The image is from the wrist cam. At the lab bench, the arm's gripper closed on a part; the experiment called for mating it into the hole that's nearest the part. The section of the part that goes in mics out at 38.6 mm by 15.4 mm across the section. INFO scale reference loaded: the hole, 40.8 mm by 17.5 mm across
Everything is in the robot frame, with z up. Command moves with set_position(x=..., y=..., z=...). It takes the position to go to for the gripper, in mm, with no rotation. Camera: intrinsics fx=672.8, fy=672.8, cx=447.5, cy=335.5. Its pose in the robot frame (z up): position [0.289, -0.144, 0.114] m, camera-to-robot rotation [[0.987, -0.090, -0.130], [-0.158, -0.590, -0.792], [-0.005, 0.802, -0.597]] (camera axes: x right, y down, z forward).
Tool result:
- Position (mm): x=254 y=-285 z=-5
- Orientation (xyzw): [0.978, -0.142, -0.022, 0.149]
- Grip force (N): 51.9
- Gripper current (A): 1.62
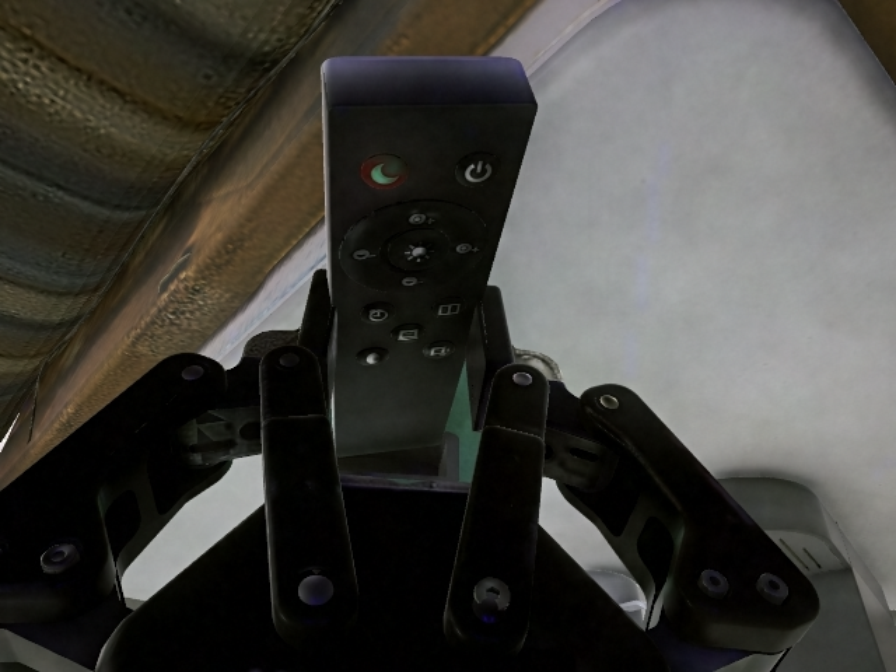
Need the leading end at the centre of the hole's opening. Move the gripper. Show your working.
Now at x=254 y=-285 z=-5
Move by x=2 y=-2 z=7
x: 254 + 2 = 256
y: -285 - 2 = -287
z: -5 + 7 = 2
So: set_position(x=256, y=-287, z=2)
